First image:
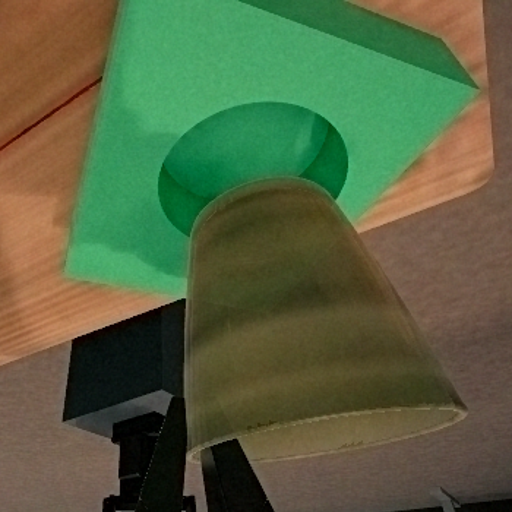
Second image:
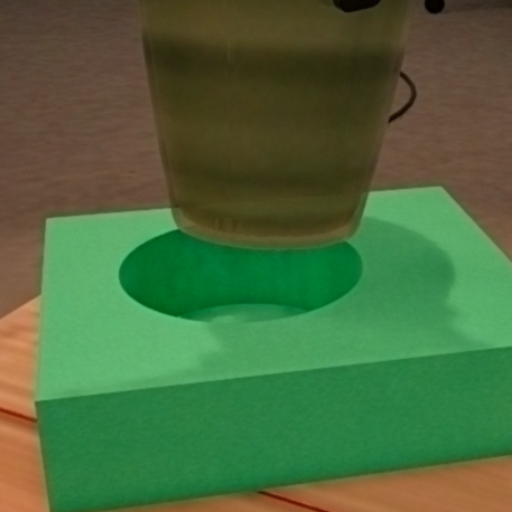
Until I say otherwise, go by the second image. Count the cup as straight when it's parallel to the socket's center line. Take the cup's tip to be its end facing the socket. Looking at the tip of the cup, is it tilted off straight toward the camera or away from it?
Toward
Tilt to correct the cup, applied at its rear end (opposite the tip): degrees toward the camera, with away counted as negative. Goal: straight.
8.8°
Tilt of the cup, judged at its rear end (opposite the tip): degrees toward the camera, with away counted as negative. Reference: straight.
-8.8°
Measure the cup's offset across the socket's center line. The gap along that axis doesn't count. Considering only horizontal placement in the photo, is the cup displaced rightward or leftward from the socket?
It's displaced rightward.
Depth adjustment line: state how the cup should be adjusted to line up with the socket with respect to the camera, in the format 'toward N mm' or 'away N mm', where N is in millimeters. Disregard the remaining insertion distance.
toward 8 mm
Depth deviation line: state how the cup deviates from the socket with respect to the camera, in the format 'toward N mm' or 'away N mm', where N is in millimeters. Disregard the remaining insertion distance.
away 8 mm
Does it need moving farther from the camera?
No.
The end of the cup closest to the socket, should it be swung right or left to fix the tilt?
It should be swung right.
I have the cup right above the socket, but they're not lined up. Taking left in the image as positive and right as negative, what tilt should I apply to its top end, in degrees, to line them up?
4.1°
